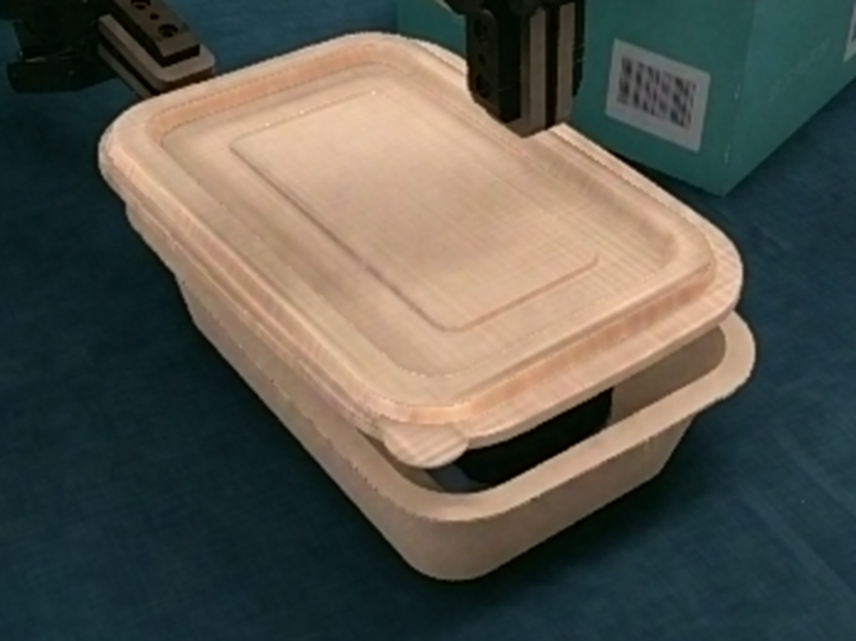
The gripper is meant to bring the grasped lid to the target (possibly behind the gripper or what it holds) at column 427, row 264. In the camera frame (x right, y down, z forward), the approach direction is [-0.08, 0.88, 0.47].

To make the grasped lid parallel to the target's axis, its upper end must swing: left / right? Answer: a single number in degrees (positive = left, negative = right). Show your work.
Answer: Leading end at [407, 207]
10 mm back along its center line: [407, 178]
If it were straight, that would be at [408, 178]
The difference has a component of 0.9 px left
At about 3.46 px/mm, that's 0.9 / 3.46 = 0.3 mm
Its upper end leans asin(0.3 / 10) = 2° that way, so its leading end points right
Answer: -2
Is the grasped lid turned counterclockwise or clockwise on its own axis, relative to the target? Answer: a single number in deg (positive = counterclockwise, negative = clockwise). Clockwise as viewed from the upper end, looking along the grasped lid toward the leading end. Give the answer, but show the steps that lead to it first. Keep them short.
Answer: Across its leading end, its midline runs from [208, 288] to [574, 139]
Matched to the target, that would run from [206, 286] to [576, 141]
So it's rolled about 1° counterclockwise
Answer: +1
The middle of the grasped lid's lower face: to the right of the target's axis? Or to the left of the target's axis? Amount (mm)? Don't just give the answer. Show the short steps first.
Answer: Leading end at [407, 207], target at [427, 264]
Gap along the axis ≈ 18.8 mm
Pushed straight on, it lands at [405, 259]
Its miss has a component of 22.9 px left
Scale that way ≈ 3.36 px/mm
Offset = 22.9 / 3.36 = 6.8 mm
Answer: 6.8 mm left
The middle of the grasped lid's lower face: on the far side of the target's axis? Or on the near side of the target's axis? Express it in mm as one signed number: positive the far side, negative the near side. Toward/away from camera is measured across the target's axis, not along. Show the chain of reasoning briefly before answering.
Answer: Leading end at [407, 207], target at [427, 264]
Gap along the axis ≈ 18.8 mm
Pushed straight on, it lands at [405, 259]
Its miss has a component of 4.5 px to the far side
Scale that way ≈ 2.0 px/mm
Offset = 4.5 / 2.0 = 2.2 mm
Answer: +2.2
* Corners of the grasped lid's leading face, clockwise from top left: [58, 136], [403, 27], [795, 285], [413, 494]
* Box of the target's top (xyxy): [90, 80, 802, 555]
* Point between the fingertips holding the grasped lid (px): [177, 75]
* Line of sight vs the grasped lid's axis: 55°
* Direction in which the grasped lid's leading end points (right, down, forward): [-0.05, 0.88, 0.48]
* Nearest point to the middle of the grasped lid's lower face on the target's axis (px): [430, 212]
